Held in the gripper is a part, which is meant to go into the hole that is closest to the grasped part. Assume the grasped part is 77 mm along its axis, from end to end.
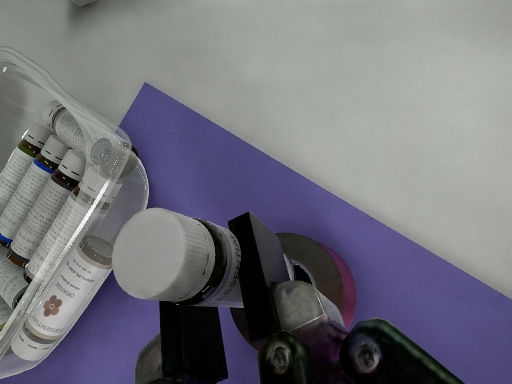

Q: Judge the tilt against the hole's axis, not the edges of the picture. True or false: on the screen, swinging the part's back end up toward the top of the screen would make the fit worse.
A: True

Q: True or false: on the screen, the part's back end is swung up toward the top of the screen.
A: True

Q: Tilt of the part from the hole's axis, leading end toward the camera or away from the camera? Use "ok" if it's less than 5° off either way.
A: ok

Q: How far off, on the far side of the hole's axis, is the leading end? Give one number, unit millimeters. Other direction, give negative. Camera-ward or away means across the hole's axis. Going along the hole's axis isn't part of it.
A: 3

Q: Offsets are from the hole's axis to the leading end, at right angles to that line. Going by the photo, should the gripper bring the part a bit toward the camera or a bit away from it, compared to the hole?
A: A bit toward the camera, 3 mm.

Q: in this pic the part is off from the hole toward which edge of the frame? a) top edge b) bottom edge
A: a

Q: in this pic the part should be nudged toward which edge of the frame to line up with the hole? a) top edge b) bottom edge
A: b
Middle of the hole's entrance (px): (283, 294)
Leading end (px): (269, 278)
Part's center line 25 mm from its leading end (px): (242, 272)
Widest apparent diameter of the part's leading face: 59 px
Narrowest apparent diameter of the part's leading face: 53 px
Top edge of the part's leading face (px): (269, 249)
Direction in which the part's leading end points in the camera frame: [0.40, 0.27, 0.88]
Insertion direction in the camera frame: [0.42, 0.22, 0.88]
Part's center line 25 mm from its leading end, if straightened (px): (241, 276)
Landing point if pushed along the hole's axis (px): (276, 278)
